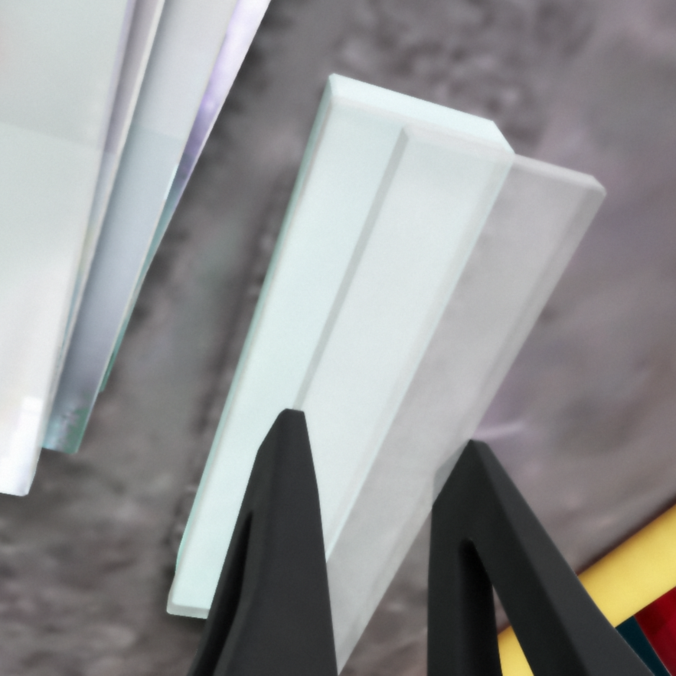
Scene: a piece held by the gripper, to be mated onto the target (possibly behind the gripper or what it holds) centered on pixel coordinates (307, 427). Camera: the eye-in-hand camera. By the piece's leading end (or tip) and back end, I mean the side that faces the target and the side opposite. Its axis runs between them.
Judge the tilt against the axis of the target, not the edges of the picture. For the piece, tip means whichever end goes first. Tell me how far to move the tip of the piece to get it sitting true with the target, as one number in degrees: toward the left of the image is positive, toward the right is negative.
-3°

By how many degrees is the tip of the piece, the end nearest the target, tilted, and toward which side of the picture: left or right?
3° to the left

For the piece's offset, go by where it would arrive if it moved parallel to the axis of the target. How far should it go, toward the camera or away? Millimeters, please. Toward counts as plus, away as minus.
-1 mm

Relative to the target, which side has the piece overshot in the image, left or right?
Right

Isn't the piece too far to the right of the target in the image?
Yes
